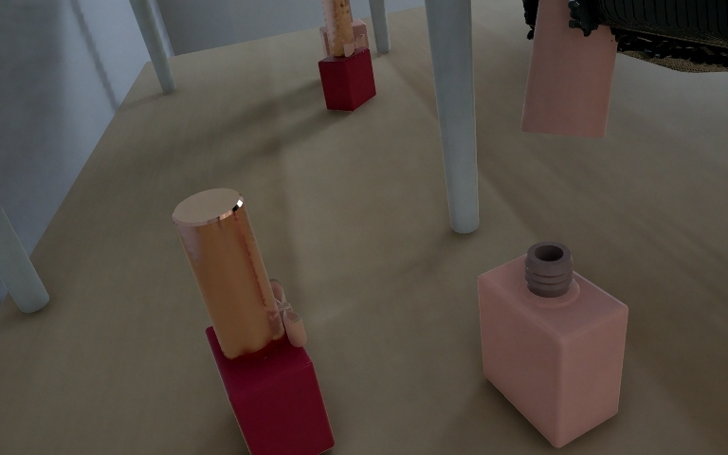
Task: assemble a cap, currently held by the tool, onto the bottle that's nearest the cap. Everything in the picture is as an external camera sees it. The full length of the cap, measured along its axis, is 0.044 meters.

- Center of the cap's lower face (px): x=561, y=134
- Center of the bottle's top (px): x=548, y=253
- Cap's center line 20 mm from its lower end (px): x=575, y=35
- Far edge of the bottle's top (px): x=549, y=240
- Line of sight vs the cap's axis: 88.8°
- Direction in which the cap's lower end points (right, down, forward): [-0.07, 0.98, 0.20]
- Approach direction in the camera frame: [0.16, 0.84, 0.52]
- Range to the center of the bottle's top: 14.6 cm
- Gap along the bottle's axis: 30 mm
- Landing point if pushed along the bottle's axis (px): x=558, y=251
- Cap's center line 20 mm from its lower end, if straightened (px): x=563, y=39

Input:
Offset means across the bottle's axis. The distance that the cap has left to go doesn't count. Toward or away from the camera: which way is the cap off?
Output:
Away from the camera

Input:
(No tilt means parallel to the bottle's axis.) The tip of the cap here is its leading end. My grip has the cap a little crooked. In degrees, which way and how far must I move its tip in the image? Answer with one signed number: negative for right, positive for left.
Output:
-6.6°

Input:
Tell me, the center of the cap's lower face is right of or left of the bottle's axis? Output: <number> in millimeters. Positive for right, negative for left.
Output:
2

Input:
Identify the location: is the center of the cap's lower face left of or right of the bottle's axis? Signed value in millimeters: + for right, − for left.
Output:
2

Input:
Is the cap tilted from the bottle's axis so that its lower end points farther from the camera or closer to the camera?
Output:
Closer

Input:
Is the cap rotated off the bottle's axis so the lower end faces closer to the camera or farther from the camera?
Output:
Closer
